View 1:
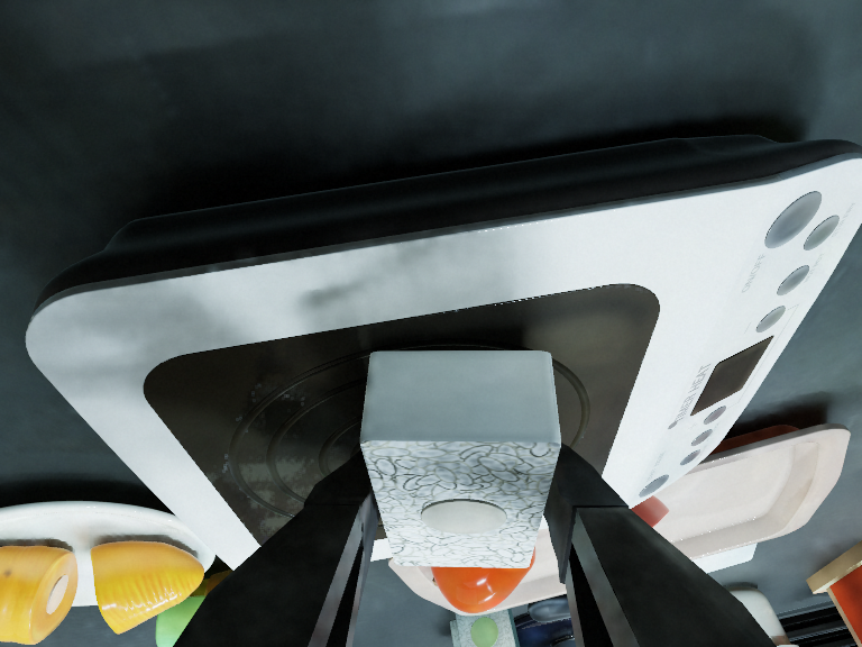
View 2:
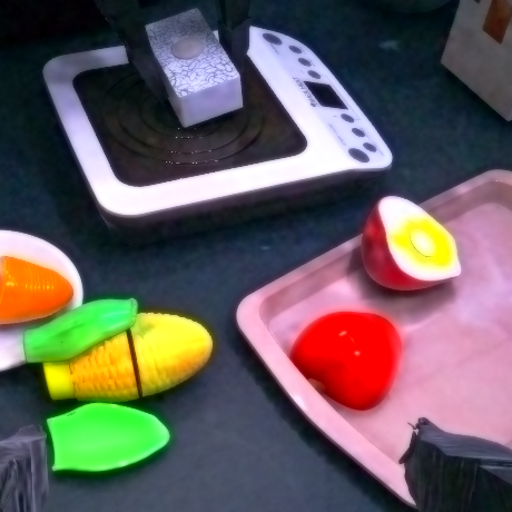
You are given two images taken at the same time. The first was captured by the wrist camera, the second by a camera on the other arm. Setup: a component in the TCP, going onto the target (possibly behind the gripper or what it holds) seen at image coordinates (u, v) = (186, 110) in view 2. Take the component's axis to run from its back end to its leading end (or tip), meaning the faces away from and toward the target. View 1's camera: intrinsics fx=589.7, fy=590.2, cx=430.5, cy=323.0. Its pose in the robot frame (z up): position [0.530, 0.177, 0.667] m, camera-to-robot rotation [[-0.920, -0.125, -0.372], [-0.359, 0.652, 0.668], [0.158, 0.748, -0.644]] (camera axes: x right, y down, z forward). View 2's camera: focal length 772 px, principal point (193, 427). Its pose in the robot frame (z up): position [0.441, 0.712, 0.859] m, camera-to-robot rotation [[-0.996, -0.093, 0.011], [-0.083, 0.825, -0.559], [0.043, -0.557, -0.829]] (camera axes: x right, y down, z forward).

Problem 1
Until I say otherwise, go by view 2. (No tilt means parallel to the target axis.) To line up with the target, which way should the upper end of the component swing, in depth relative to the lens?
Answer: Away from the lens
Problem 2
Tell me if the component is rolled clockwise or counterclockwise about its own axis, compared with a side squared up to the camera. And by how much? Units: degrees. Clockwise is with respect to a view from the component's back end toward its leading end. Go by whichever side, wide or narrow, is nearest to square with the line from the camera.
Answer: counterclockwise, 14°
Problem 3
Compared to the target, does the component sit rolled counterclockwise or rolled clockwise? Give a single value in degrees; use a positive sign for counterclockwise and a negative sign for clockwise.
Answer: -1
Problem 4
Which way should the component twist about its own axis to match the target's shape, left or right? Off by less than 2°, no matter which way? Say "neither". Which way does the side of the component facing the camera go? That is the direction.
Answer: neither
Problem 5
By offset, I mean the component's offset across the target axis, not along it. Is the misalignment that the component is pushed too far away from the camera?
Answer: Yes
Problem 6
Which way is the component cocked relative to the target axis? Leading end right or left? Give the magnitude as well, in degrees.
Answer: right, 10°
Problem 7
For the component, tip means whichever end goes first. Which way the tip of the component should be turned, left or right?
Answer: It should be turned to the left.
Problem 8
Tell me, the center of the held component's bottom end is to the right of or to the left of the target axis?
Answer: right
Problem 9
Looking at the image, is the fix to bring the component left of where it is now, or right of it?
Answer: The fix is to bring it left.
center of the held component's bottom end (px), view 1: (460, 435)
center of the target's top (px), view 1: (422, 453)
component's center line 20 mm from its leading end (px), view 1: (460, 515)
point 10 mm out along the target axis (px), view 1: (428, 487)
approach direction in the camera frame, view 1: [-0.16, -0.75, 0.64]
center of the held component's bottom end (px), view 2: (193, 82)
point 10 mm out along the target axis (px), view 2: (187, 94)
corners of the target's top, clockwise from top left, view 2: (33, 58), (250, 23), (355, 167), (105, 220)
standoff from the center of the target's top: 5.9 mm
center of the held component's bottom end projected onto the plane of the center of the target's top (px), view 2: (192, 91)
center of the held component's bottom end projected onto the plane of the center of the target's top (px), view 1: (456, 415)
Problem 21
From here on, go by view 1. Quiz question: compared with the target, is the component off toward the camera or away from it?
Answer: Toward it
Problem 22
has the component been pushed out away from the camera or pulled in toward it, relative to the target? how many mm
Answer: pulled in toward the camera, 16.0 mm
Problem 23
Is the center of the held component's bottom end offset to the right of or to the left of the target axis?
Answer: right
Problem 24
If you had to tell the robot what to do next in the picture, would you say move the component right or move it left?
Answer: I'd say move it left.
